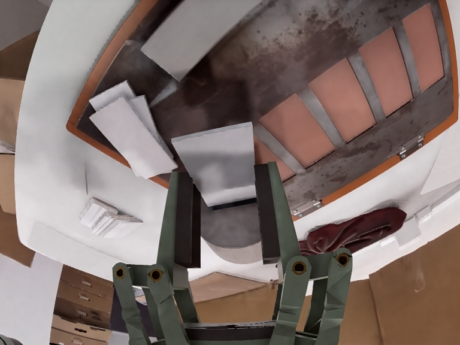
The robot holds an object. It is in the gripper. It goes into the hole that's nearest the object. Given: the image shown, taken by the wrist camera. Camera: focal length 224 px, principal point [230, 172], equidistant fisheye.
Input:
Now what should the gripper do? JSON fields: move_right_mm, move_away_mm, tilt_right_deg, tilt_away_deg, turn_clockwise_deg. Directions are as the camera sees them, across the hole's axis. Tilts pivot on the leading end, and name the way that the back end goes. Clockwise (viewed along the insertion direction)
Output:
{"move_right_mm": 2.6, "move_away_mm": -0.2, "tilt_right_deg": -2, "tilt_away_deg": 13, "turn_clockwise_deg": 3}
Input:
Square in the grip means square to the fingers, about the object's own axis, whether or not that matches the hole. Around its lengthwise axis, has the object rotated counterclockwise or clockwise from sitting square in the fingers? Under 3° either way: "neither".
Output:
counterclockwise
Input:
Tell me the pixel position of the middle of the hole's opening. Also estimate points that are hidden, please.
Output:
[236, 203]
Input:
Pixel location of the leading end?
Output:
[231, 200]
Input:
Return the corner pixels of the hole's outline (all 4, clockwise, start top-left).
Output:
[212, 205], [261, 195], [262, 201], [212, 210]
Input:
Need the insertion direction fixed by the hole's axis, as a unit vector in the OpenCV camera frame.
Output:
[0.23, 0.65, 0.72]
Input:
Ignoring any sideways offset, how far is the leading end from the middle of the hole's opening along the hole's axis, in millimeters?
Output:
5 mm
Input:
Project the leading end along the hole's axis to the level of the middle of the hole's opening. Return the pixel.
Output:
[233, 204]
